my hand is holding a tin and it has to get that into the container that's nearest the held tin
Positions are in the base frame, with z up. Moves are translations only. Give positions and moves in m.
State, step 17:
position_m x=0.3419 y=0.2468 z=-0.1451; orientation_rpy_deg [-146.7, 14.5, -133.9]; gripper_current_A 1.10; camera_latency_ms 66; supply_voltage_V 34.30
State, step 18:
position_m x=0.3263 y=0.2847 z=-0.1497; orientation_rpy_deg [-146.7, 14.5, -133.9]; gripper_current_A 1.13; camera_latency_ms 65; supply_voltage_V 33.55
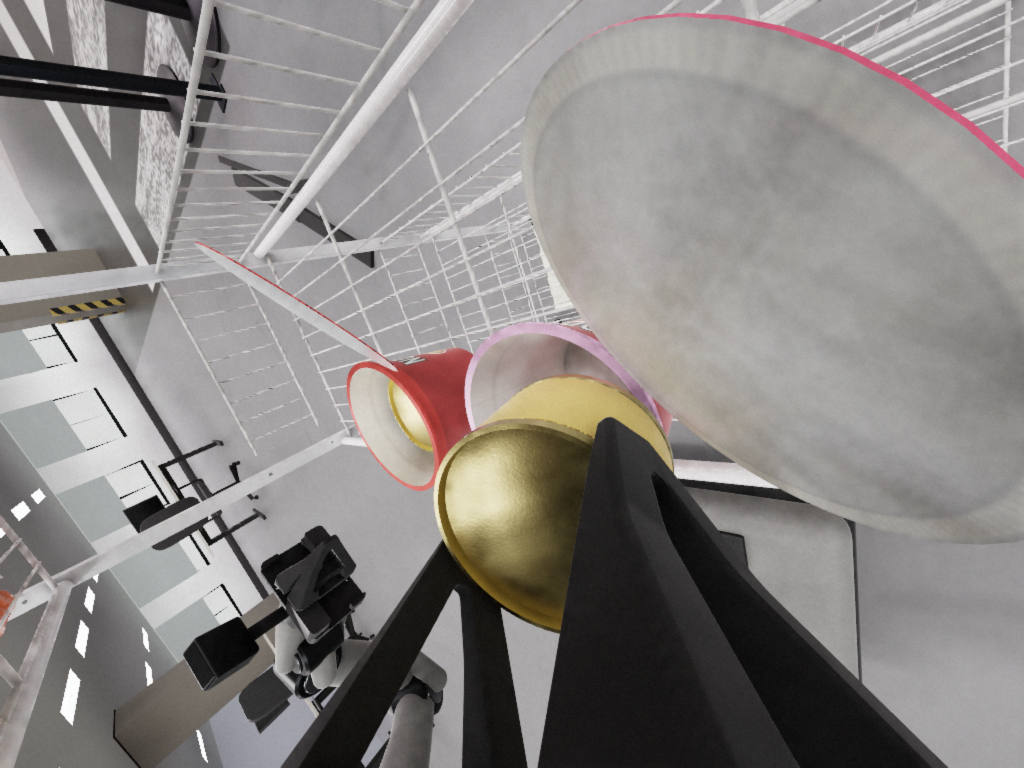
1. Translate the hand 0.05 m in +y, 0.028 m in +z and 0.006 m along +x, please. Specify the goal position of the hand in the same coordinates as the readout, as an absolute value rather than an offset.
x=0.3323 y=0.3347 z=-0.1217
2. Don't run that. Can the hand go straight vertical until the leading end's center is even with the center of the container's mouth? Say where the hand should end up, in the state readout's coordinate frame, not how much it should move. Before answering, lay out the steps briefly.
Now at x=0.3263 y=0.2847 z=-0.1497
Move by x=0.0000 y=0.0000 z=-0.0138
x: 0.3263 + 0.0000 = 0.3263
y: 0.2847 + 0.0000 = 0.2847
z: -0.1497 - 0.0138 = -0.1635
Answer: x=0.3263 y=0.2847 z=-0.1635
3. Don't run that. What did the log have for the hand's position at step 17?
x=0.3419 y=0.2468 z=-0.1451
